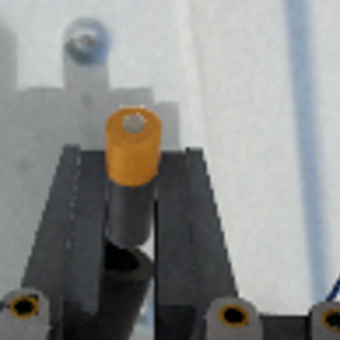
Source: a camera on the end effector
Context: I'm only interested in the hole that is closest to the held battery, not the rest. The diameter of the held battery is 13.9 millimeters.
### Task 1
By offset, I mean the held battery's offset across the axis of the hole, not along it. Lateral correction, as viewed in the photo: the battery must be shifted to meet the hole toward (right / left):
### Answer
Left
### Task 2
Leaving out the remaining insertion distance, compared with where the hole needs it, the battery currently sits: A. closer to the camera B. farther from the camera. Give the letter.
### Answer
B
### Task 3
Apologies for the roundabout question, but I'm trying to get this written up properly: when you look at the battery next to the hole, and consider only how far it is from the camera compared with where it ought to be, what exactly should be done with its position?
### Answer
Move it closer to the camera
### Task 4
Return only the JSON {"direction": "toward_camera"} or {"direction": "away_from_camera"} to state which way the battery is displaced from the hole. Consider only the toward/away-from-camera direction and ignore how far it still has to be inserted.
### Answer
{"direction": "away_from_camera"}
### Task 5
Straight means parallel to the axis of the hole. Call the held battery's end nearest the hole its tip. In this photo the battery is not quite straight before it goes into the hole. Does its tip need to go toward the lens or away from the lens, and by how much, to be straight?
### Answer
Toward the lens, 34.6°
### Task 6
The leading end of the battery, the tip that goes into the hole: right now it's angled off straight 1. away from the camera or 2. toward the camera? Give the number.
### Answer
1
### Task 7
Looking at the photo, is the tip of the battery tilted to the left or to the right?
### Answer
To the right.
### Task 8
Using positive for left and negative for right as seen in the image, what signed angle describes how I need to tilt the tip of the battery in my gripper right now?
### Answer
8.9°
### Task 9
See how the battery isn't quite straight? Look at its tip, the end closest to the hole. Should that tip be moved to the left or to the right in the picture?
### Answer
Left
